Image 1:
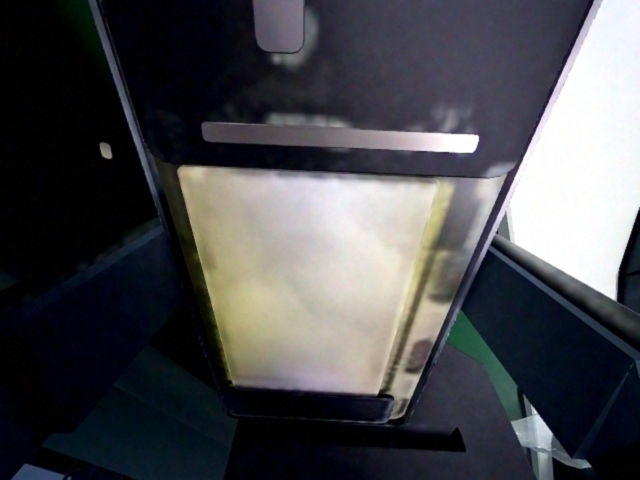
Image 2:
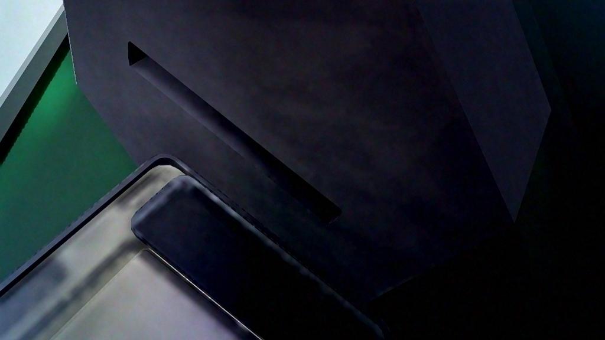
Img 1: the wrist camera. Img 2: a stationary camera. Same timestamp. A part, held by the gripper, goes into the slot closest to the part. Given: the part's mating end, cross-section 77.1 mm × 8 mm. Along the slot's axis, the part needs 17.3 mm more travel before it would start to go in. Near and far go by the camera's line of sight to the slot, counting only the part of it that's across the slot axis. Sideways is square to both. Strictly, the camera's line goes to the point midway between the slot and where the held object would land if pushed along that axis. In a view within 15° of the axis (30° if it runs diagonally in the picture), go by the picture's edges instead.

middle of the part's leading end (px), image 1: (316, 413)
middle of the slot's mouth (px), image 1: (378, 433)
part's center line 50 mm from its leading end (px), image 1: (320, 341)
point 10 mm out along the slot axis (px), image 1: (382, 425)
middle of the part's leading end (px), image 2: (275, 240)
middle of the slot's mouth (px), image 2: (229, 134)
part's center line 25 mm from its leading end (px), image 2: (213, 319)
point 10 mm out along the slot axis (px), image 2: (207, 153)
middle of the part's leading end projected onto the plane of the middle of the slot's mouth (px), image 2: (309, 198)
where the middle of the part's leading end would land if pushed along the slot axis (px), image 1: (314, 428)
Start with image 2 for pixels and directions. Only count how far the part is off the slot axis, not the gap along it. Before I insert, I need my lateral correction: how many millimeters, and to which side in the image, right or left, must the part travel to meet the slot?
29.8 mm, left
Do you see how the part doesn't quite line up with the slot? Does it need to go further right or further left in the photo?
It needs to go further left.
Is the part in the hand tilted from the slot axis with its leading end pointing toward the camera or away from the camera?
toward
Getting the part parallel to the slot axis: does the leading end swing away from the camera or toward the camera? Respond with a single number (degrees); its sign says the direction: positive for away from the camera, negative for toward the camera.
3.0
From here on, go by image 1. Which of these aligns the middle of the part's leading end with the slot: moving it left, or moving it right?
right
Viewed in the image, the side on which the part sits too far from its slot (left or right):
Left
